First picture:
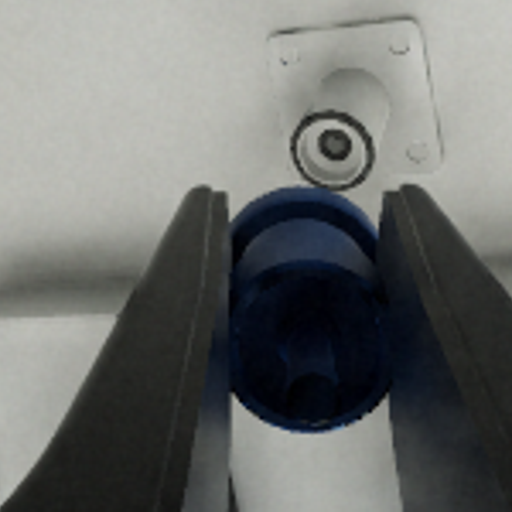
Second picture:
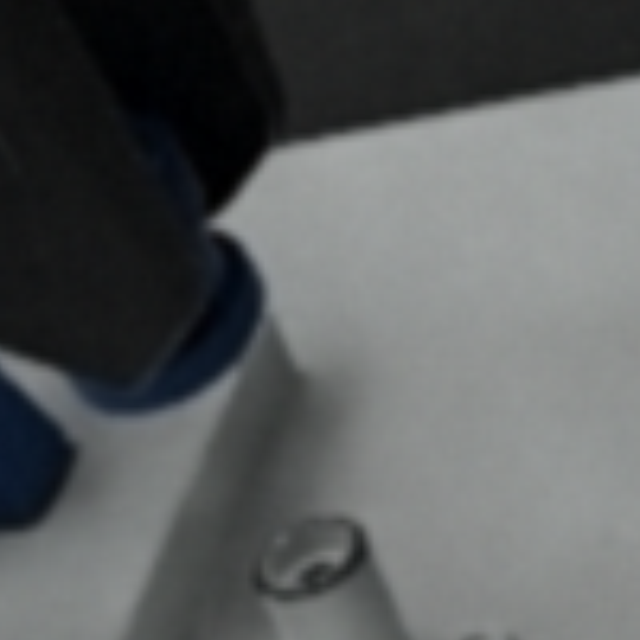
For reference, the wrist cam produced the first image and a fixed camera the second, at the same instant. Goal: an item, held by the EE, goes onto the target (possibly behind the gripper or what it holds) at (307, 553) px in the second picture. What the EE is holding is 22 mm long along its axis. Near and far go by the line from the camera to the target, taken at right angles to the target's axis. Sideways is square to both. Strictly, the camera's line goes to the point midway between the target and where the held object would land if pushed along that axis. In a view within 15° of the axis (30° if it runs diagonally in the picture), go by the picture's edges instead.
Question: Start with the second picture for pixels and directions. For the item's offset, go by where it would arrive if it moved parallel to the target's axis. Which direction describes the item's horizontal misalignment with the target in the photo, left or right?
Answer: Left

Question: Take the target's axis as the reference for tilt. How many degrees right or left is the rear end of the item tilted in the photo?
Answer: 6° left.

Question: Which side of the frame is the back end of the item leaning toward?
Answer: Left

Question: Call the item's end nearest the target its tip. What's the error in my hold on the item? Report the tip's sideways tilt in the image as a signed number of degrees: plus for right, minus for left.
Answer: 6°

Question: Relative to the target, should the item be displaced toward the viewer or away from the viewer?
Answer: Toward the viewer

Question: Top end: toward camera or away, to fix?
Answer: away
